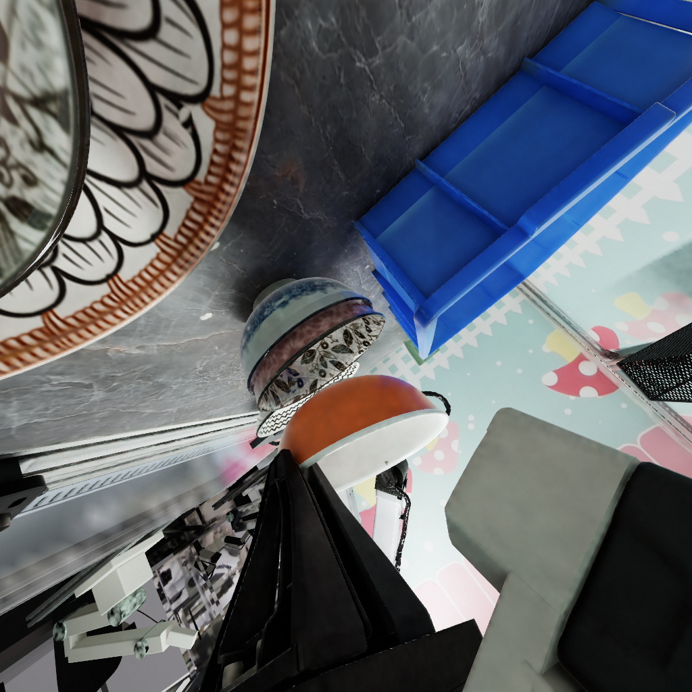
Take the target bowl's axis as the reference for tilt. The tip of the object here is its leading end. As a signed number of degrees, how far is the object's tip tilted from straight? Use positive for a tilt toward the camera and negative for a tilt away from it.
-18.5°

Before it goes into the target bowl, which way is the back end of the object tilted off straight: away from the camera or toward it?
The back end is tilted 18.5° toward the camera.

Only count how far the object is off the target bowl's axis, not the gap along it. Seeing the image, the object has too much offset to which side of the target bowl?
The left

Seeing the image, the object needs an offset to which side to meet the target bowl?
The right

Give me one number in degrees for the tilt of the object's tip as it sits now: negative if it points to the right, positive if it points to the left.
-10.9°
